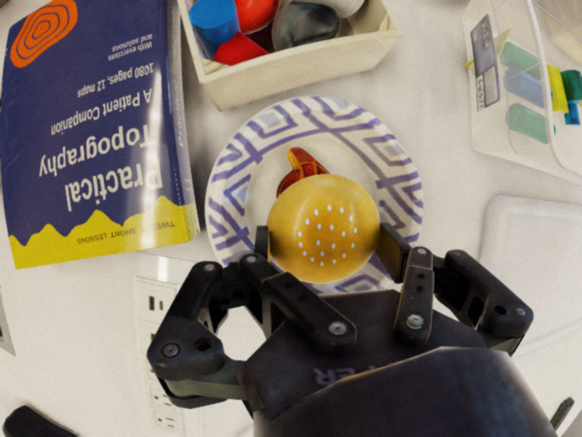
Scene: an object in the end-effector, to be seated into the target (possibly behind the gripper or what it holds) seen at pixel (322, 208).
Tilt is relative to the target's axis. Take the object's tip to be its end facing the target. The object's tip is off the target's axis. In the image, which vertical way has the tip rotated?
Up
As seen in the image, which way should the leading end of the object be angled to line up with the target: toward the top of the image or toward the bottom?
bottom
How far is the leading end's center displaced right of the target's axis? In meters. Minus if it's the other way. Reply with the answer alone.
-0.0005
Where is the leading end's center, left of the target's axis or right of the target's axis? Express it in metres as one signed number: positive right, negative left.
-0.0005
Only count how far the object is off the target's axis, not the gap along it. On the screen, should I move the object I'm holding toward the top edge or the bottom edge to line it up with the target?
top
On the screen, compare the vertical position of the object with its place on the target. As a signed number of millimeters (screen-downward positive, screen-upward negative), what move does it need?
-13.3 mm
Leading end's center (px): (324, 231)
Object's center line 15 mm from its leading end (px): (328, 241)
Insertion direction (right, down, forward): [-0.07, -0.12, 0.99]
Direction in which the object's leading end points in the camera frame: [-0.07, -0.33, 0.94]
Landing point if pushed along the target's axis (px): (321, 229)
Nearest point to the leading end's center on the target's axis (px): (325, 209)
